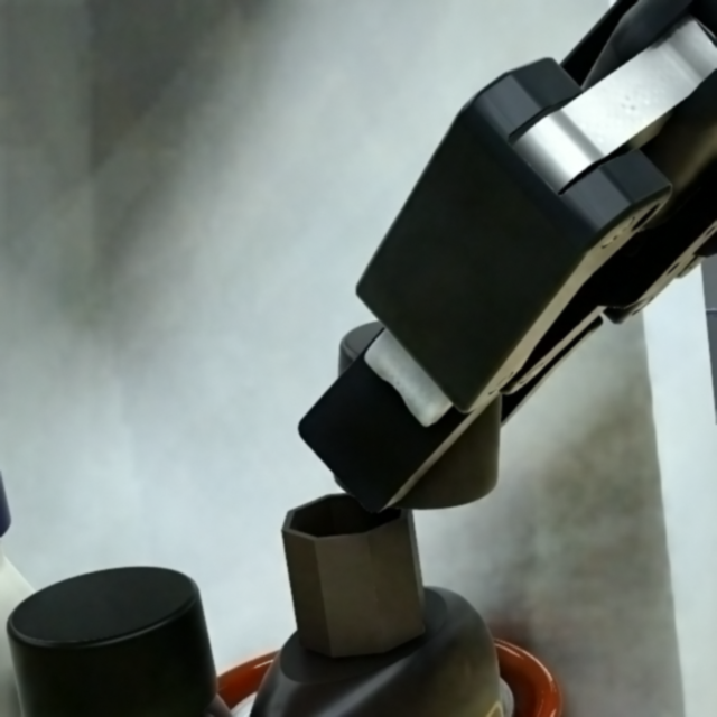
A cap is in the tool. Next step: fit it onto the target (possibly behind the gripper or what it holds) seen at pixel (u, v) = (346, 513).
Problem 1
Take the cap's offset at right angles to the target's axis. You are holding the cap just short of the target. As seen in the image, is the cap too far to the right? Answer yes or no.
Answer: Yes
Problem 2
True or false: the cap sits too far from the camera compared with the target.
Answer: False
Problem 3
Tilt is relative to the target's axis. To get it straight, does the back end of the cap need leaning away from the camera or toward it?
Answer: Away from the camera
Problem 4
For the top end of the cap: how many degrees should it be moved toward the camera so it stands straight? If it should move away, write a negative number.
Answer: -3°
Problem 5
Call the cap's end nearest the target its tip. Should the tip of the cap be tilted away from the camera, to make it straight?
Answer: No
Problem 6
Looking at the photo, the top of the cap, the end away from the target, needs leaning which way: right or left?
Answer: left
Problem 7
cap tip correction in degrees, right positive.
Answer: 9
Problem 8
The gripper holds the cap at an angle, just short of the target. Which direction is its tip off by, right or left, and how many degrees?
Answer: Left, 9 degrees
